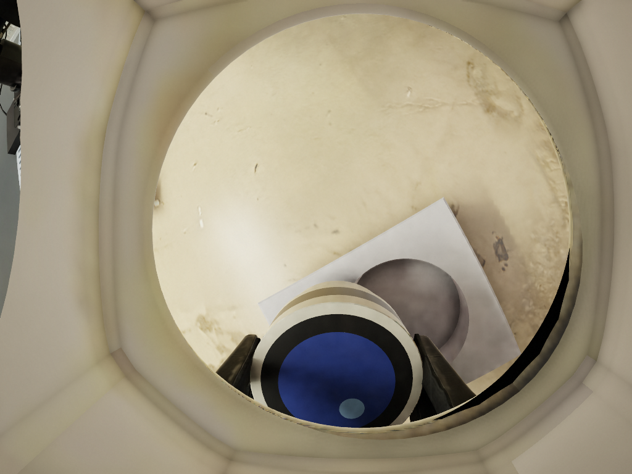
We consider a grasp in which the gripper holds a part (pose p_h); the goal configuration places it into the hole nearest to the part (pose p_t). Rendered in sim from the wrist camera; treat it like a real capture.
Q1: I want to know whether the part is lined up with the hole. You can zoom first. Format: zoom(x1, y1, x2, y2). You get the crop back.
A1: zoom(170, 124, 520, 474)
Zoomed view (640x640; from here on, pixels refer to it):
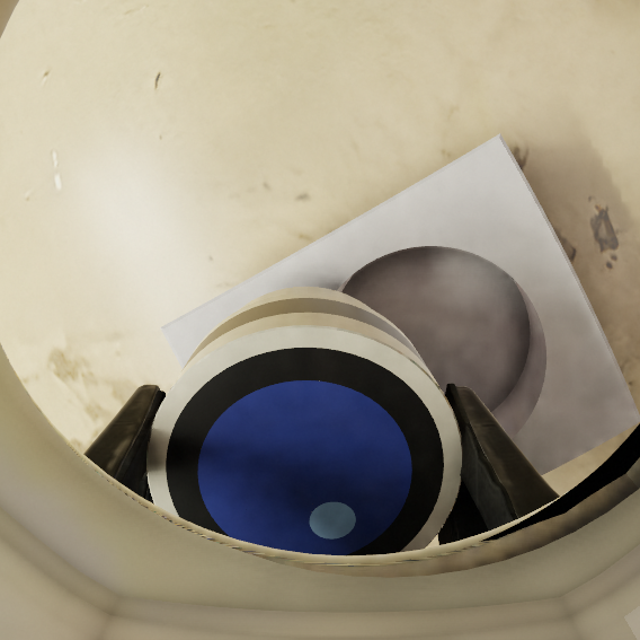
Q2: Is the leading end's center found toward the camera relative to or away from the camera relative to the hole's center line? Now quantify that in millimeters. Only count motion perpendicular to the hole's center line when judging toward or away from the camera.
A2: away, 12.8 mm
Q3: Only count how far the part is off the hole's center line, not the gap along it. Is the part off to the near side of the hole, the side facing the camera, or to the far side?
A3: far
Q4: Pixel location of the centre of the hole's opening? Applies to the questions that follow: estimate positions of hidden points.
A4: (428, 365)
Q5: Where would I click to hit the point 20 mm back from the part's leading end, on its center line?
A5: (304, 418)
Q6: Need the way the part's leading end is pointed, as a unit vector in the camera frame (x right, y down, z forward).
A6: [0.06, -0.05, 1.00]
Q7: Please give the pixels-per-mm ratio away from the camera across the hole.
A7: 3.9
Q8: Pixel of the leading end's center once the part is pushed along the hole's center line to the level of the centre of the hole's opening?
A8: (313, 373)
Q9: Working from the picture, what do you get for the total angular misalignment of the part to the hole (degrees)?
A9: 12.9°
